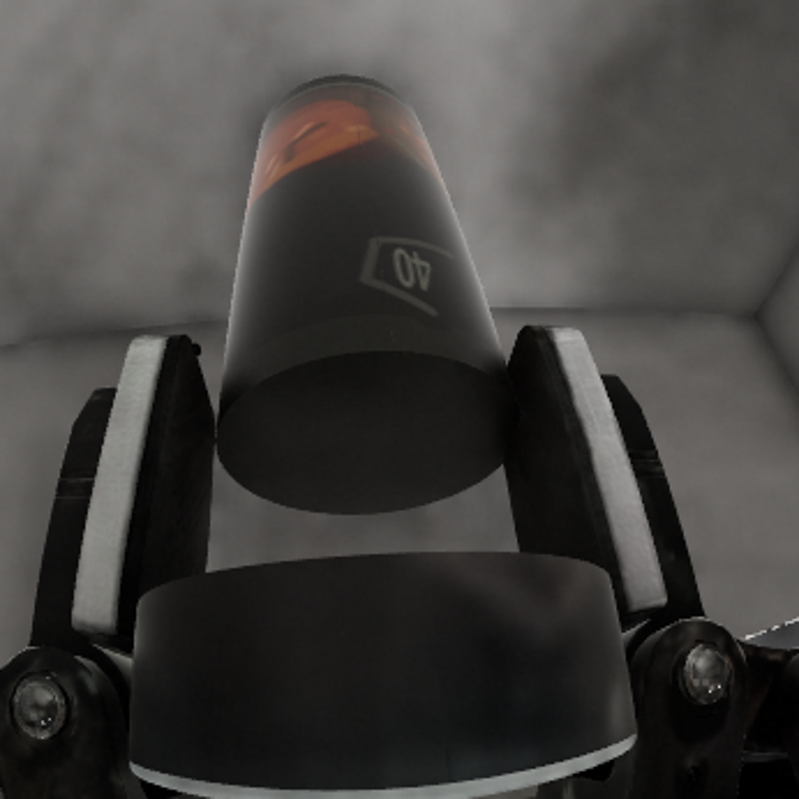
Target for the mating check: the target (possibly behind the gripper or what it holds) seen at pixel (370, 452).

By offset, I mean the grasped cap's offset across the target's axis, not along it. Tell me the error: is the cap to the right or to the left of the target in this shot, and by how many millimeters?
To the left, 0.9 millimeters
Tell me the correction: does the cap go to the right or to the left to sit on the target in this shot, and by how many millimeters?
To the right, 0.9 millimeters
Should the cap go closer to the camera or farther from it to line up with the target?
Farther
